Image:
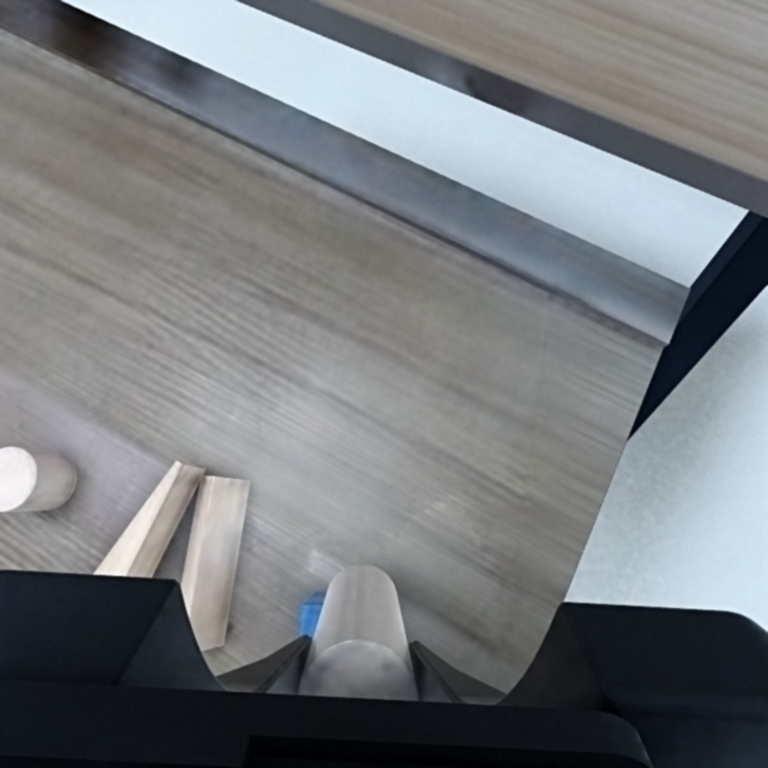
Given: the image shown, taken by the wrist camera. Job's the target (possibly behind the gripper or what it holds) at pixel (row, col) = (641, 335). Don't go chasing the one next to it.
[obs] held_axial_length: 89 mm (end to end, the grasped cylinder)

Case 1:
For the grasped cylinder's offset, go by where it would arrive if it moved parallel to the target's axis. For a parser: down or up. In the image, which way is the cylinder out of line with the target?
up

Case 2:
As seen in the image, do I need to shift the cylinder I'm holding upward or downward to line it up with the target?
downward

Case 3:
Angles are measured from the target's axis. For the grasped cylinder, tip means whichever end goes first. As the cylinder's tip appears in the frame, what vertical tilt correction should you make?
Tip tilted down

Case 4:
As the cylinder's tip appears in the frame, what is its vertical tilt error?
Tip tilted up

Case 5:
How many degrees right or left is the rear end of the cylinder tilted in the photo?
3.9° right.

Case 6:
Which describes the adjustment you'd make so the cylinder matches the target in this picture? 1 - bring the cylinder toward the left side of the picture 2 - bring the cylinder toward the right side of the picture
1

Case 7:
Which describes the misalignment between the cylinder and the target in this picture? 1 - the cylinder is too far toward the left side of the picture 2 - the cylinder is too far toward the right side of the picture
2
